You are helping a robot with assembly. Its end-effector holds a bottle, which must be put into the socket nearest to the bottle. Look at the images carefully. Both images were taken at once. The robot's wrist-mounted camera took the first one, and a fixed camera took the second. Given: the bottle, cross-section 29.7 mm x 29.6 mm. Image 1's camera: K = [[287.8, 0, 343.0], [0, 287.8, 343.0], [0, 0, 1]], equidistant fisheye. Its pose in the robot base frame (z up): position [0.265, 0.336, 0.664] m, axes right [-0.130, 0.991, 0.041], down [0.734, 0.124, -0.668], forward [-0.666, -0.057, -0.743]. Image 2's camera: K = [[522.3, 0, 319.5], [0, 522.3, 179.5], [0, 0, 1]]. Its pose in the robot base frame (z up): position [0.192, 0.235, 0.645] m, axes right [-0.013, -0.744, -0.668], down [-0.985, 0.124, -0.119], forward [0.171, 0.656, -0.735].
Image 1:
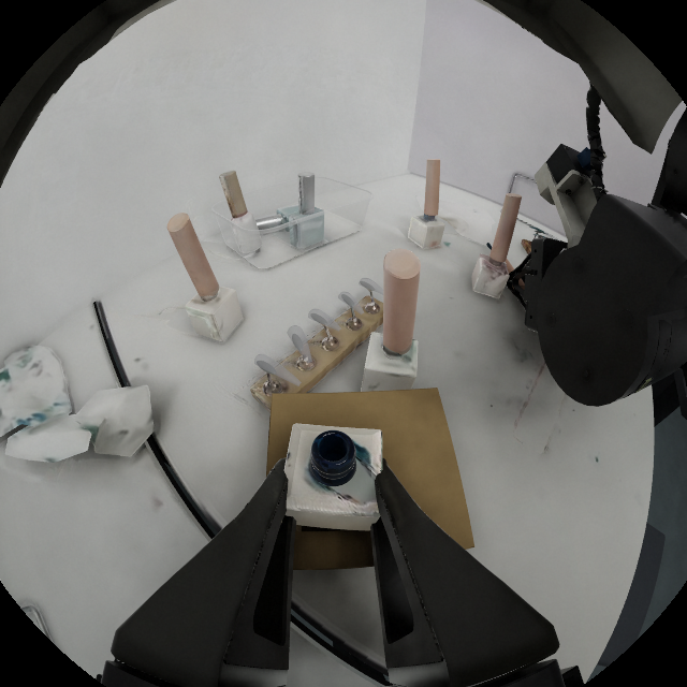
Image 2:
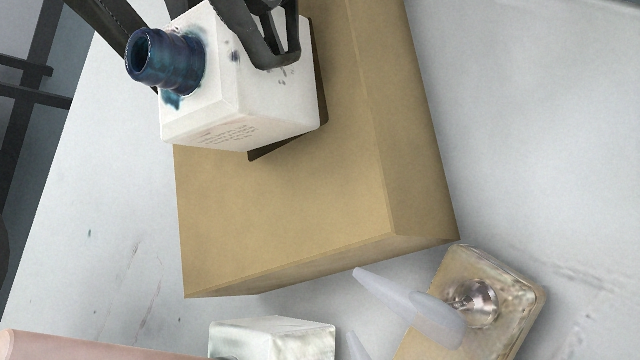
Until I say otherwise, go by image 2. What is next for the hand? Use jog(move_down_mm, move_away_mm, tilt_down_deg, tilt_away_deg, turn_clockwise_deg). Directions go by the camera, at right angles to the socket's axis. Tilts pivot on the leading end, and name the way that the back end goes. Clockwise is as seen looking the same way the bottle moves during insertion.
jog(0.5, 0.2, -3, 4, -8)
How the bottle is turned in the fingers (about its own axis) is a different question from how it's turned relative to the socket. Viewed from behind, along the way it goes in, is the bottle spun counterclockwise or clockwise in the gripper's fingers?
clockwise
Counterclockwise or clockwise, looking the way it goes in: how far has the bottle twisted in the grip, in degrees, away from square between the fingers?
clockwise, 6.0 degrees
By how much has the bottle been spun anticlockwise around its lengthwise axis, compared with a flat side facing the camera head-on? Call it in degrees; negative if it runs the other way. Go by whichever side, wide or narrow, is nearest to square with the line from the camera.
+26.6
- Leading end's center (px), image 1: (334, 492)
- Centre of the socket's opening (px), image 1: (335, 492)
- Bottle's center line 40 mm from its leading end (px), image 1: (333, 449)
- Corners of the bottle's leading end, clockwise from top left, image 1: (301, 455), (373, 460), (371, 531), (290, 524)
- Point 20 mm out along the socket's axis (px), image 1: (336, 480)
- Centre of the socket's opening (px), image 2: (278, 91)
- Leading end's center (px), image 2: (275, 88)
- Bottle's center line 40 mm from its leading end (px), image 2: (142, 54)
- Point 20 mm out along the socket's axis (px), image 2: (219, 72)
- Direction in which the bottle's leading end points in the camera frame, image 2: [0.64, 0.05, 0.77]
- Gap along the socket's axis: 1.6 mm
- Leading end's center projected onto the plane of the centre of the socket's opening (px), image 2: (279, 90)
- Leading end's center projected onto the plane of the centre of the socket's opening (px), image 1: (334, 493)
